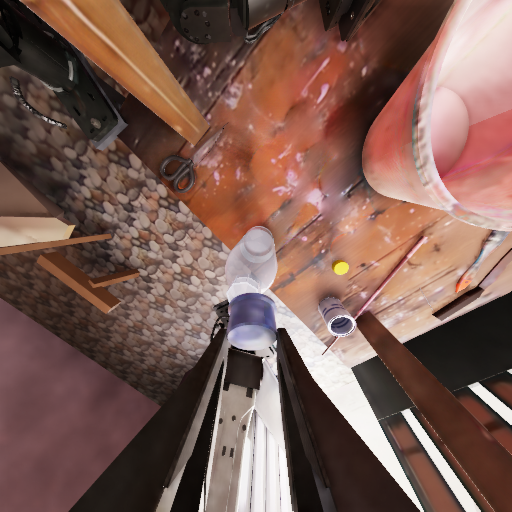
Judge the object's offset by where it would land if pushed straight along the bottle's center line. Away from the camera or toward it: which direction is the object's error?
Toward the camera.
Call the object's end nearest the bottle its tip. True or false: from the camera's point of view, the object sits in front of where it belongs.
True
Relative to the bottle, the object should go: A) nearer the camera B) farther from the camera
B
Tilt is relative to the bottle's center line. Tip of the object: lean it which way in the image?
Right
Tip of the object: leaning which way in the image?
Left
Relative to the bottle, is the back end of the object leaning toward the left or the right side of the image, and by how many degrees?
Toward the right side, 7 degrees
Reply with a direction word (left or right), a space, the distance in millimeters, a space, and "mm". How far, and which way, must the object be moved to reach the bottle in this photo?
left 9 mm
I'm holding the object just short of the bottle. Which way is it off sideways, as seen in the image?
Right.
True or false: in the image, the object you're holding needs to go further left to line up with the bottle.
True
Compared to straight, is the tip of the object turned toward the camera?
Yes
